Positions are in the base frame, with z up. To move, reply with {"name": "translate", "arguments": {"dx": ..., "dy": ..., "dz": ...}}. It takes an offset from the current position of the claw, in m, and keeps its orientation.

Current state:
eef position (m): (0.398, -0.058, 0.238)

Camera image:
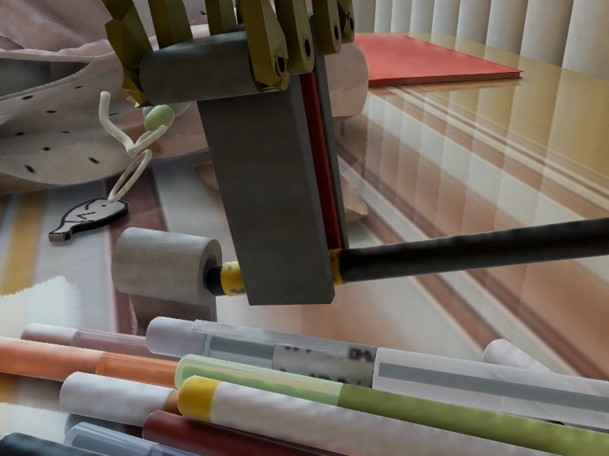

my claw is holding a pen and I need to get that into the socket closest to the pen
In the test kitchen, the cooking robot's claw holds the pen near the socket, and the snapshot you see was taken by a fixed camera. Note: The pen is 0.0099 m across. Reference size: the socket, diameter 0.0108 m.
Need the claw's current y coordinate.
-0.058 m
